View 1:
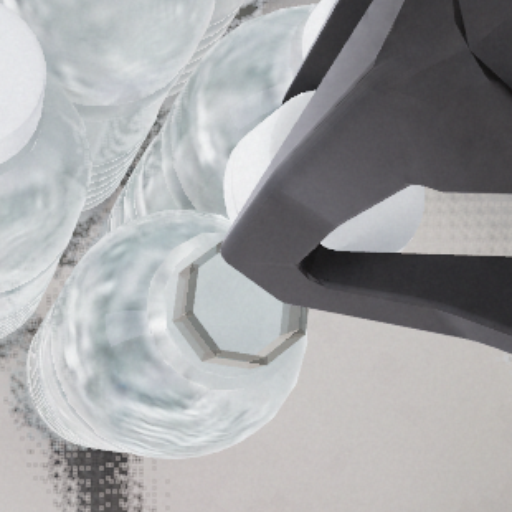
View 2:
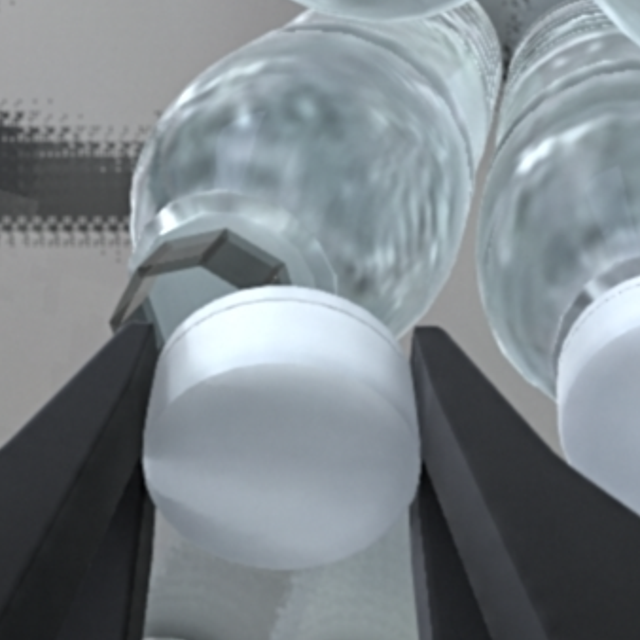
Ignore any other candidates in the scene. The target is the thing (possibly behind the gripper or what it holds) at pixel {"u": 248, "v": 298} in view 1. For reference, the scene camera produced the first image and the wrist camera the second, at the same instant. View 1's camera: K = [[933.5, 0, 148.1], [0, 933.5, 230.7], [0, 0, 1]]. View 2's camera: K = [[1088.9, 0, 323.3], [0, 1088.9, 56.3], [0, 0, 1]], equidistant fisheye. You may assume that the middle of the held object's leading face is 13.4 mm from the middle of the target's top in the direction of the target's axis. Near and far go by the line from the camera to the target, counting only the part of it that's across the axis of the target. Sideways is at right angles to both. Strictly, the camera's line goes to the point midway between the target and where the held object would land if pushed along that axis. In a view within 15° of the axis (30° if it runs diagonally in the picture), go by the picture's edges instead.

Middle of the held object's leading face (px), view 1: (300, 204)
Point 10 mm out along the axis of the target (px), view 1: (266, 290)
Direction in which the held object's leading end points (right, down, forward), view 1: [-0.39, 0.32, 0.86]
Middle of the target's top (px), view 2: (195, 340)
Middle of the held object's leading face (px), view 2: (283, 394)
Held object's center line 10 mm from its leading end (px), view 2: (282, 450)
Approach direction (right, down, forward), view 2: [0.20, -0.17, 0.96]
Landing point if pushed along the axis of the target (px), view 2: (309, 344)
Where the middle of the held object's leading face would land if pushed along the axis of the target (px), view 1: (275, 222)
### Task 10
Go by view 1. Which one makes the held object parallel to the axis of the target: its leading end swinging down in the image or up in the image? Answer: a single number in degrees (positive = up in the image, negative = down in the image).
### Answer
0
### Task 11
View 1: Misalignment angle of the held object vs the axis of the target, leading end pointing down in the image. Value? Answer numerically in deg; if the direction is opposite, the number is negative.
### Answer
0
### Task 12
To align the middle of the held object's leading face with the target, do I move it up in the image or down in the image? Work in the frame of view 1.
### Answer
Down
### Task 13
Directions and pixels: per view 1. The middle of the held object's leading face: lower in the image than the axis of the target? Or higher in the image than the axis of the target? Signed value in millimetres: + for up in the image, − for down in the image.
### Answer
+9.0
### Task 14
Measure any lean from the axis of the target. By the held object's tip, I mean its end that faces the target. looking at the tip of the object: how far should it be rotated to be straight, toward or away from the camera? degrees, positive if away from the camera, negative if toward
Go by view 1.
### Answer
+15°
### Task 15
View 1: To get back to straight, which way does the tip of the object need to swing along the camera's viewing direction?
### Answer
Away from the camera
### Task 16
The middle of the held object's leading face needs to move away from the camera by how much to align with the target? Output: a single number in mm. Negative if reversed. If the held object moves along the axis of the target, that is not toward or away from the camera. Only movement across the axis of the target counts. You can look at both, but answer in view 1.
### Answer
-11.5
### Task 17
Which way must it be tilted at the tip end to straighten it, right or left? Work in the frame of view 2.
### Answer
right
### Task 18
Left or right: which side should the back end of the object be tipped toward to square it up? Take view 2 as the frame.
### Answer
Left
